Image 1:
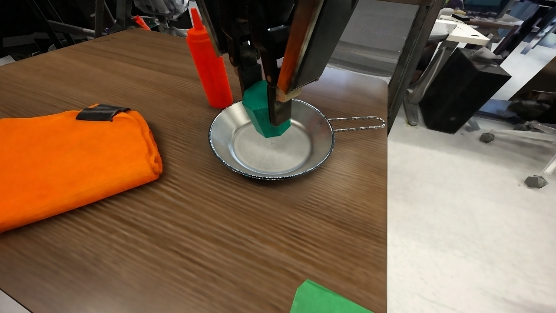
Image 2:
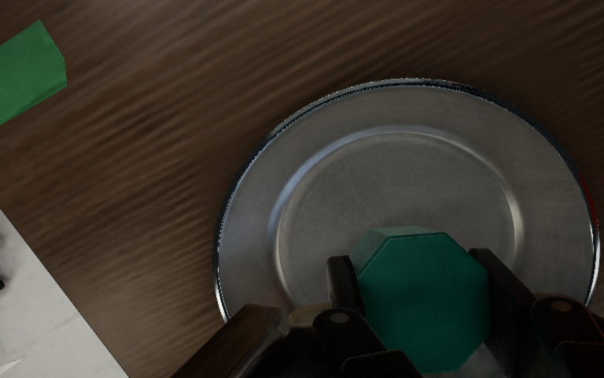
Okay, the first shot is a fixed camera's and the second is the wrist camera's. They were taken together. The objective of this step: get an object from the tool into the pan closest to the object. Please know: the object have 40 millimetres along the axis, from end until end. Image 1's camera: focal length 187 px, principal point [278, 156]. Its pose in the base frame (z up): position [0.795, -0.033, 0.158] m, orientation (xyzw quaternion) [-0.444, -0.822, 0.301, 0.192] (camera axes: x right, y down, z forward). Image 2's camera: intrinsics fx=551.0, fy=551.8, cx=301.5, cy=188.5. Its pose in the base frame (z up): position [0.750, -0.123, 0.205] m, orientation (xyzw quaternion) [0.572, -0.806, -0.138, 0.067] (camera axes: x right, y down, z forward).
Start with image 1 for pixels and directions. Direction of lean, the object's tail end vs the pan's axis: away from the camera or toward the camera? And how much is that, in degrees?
toward, 9°
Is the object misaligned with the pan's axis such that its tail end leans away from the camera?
no
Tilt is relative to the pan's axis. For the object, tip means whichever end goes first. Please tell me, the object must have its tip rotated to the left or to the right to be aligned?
To the left.
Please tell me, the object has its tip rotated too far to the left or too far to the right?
Too far to the right.
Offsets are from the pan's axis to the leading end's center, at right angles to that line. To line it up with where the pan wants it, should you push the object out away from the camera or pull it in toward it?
Push out
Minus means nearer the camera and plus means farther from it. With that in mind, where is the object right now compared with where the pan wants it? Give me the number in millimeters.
-2.2 mm
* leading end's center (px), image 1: [273, 123]
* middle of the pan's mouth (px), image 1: [272, 128]
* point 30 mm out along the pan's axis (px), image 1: [273, 104]
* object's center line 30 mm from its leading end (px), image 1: [265, 101]
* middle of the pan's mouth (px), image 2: [401, 271]
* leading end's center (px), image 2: [397, 281]
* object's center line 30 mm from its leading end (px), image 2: [416, 297]
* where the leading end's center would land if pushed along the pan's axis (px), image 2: [394, 270]
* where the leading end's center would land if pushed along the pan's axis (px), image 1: [273, 129]
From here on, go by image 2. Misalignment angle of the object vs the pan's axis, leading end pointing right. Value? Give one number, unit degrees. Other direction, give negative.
-8
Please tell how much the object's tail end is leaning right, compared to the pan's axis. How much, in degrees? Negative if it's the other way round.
8
